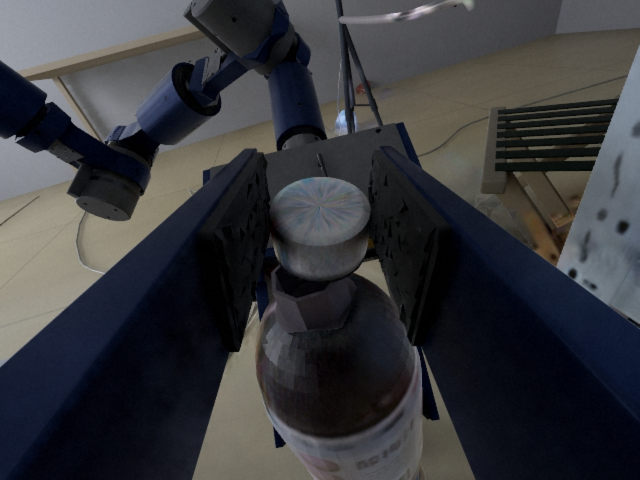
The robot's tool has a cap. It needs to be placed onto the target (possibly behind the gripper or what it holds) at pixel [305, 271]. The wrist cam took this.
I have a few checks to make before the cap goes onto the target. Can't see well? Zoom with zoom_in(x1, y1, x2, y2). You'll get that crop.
zoom_in(240, 150, 420, 330)
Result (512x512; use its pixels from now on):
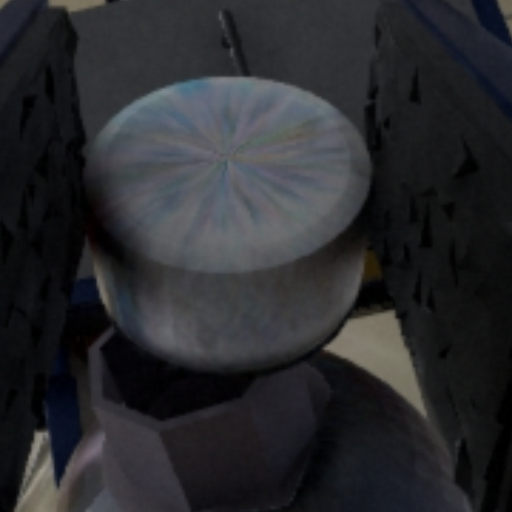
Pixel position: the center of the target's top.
(187, 345)
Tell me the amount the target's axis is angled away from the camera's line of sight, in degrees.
50
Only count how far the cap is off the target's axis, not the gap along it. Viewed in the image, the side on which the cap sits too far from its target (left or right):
Right
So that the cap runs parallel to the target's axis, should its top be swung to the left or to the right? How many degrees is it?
8° left
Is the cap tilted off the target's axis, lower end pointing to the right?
No
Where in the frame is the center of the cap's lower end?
(229, 269)
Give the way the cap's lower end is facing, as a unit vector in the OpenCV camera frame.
[0.03, 0.66, 0.75]
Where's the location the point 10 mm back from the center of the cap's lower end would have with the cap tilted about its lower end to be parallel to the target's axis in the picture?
(210, 202)
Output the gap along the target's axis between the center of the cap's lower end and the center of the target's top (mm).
5.1
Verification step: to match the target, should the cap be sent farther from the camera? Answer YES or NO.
NO
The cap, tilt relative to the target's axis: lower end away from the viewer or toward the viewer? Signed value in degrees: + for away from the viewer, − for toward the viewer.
15
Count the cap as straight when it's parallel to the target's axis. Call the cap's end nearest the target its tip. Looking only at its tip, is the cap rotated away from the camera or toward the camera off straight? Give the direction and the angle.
Away from the camera, 15°
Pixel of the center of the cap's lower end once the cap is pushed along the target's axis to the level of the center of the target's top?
(238, 301)
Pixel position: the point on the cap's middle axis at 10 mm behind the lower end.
(227, 212)
